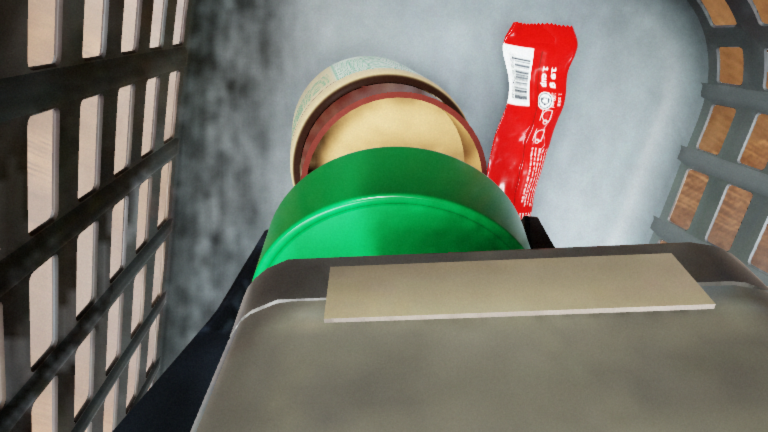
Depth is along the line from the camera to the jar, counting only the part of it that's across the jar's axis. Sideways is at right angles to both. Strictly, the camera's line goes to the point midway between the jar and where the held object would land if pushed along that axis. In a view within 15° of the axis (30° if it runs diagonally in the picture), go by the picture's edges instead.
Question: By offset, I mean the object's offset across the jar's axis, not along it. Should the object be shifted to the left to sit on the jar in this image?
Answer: No
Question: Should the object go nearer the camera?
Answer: Yes
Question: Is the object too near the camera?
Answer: No
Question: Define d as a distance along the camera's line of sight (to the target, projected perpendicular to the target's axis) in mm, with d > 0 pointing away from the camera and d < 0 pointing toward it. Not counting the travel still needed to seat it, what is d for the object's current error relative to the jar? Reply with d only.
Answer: 5.6
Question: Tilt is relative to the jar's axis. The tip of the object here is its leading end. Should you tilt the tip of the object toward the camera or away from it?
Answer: away
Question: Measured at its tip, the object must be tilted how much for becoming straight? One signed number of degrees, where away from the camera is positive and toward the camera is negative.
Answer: +6°
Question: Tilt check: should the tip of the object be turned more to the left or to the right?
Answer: left
